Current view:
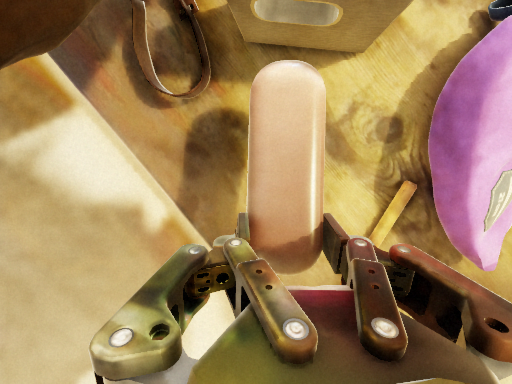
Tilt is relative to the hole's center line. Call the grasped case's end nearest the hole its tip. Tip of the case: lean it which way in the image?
Right
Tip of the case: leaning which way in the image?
Left
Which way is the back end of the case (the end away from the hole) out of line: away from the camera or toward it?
Toward it
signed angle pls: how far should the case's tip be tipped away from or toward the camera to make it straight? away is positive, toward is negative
-15°
